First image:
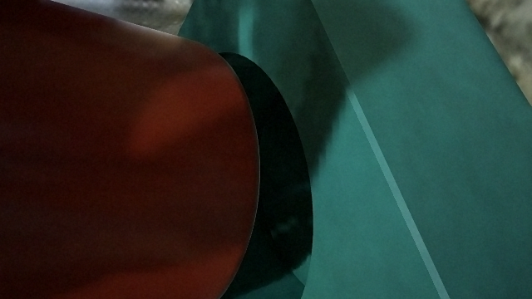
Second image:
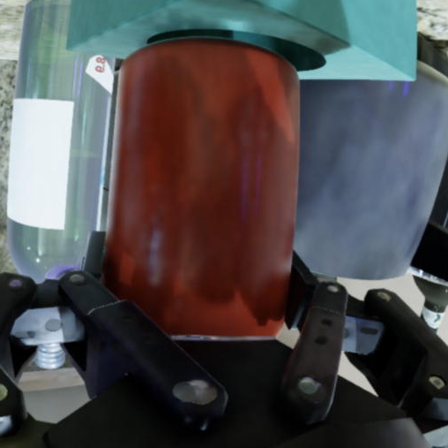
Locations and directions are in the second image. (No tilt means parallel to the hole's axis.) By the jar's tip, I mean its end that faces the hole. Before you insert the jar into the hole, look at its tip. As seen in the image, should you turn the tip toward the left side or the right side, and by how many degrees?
The right side, 4 degrees

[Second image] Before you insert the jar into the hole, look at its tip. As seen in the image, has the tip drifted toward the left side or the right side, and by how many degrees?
The left side, 4 degrees

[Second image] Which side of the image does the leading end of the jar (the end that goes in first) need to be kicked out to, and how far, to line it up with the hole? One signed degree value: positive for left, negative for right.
-4°

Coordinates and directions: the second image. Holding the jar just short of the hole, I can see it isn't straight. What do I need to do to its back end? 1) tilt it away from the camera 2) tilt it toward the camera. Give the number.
1

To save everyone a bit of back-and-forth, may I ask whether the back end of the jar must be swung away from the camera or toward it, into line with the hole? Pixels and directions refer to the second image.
Away

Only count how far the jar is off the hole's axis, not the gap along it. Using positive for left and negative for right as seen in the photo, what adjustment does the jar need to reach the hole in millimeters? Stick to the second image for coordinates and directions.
-10.3 mm

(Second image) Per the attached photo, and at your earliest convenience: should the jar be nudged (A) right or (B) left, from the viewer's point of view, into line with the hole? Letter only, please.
A
